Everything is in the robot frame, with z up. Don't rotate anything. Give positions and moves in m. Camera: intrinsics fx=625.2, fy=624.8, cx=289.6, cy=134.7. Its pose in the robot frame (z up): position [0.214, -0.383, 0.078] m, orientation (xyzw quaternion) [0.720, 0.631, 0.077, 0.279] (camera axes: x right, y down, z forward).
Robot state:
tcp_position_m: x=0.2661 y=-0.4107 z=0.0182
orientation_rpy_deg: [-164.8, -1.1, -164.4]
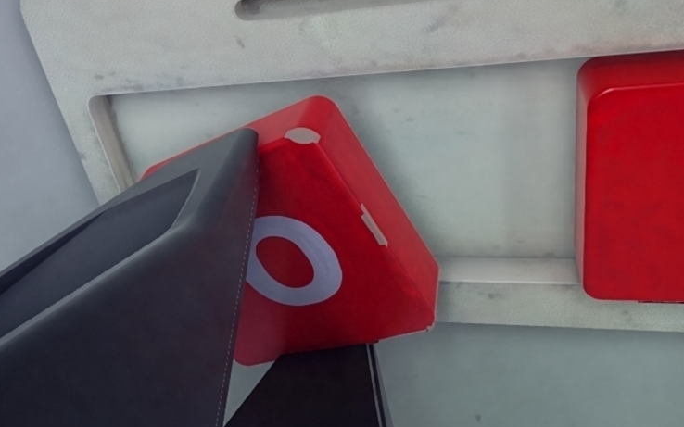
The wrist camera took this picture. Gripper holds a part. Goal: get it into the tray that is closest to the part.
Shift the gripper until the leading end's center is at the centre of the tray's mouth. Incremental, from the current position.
x=-0.0013 y=0.0051 z=-0.0062
